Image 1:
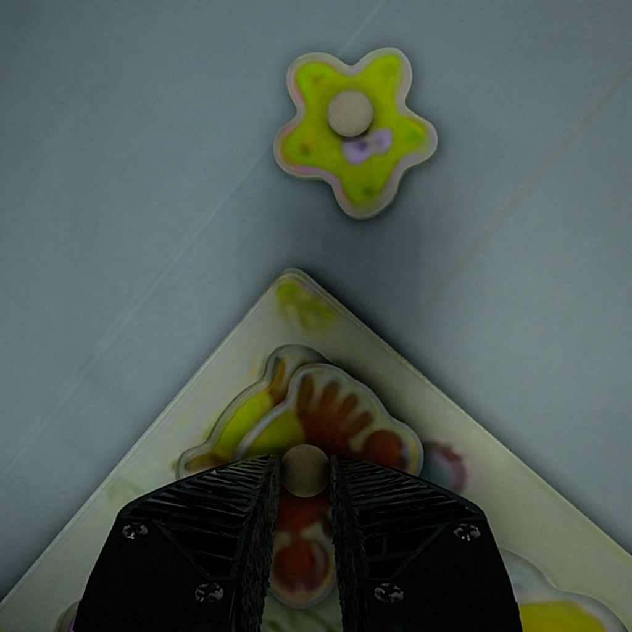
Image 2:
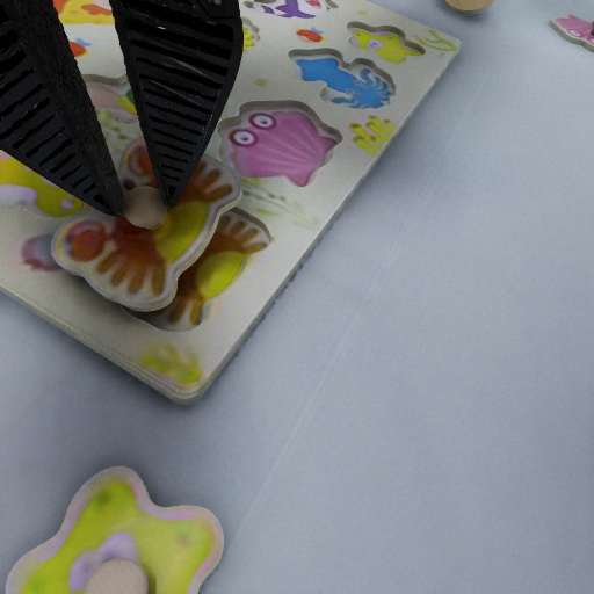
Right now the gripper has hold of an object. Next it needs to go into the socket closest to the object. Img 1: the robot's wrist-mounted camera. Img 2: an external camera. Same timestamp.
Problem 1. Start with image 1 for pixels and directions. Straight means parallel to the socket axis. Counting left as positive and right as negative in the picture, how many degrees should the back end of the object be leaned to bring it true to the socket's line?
10°

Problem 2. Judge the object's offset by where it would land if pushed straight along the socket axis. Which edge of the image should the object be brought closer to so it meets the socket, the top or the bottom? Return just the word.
top

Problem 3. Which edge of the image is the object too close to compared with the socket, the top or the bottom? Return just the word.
bottom

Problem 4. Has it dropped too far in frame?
Yes

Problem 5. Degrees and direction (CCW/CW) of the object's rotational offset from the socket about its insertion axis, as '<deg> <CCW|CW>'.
4 CCW

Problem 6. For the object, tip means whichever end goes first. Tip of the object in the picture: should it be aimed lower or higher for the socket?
higher

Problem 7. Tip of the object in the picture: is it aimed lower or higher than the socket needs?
lower

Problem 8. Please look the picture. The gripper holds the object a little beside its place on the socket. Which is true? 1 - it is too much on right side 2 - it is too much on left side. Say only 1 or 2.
1

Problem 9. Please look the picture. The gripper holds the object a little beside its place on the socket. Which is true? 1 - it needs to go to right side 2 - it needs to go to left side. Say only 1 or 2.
2
